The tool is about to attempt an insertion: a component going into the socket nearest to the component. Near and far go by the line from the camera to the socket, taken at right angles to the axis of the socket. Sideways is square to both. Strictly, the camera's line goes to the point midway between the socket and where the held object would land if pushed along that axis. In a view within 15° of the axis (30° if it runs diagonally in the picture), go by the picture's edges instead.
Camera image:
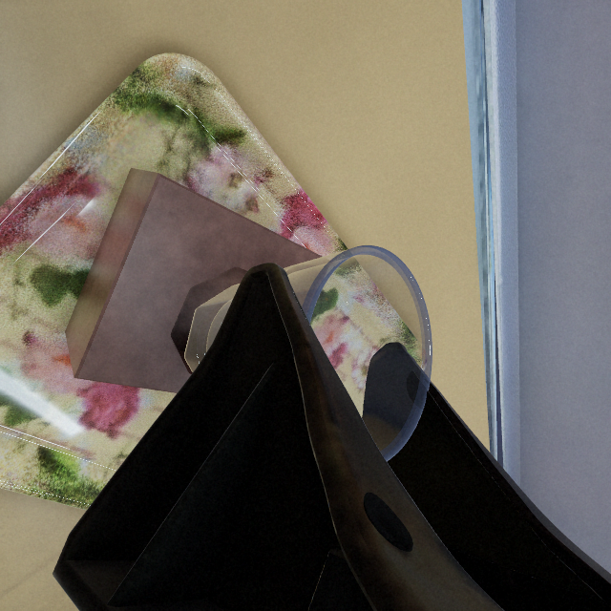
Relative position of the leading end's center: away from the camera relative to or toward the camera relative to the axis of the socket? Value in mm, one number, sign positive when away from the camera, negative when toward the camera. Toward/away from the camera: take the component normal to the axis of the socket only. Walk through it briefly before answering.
Leading end at (236, 344), socket at (233, 326)
Gap along the axis ≈ 15.3 mm
Pushed straight in, it lands at (222, 331)
Its miss has a component of 4.8 px toward the camera
Scale that way ≈ 1.88 px/mm
Offset = 4.8 / 1.88 = 2.6 mm
Answer: -2.6

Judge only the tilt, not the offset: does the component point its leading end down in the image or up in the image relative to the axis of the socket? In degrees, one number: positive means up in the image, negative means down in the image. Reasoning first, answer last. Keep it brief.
Leading end at (236, 344)
50 mm back along its center line: (323, 350)
If it were straight, that would be at (300, 405)
The difference has a component of 56.0 px up in the image
At about 3.09 px/mm, that's 56.0 / 3.09 = 18.1 mm
Its rear end leans asin(18.1 / 50) = 21° that way, so its leading end points down in the image
Answer: -21
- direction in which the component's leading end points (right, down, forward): [-0.70, 0.03, 0.71]
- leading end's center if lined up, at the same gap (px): (247, 339)
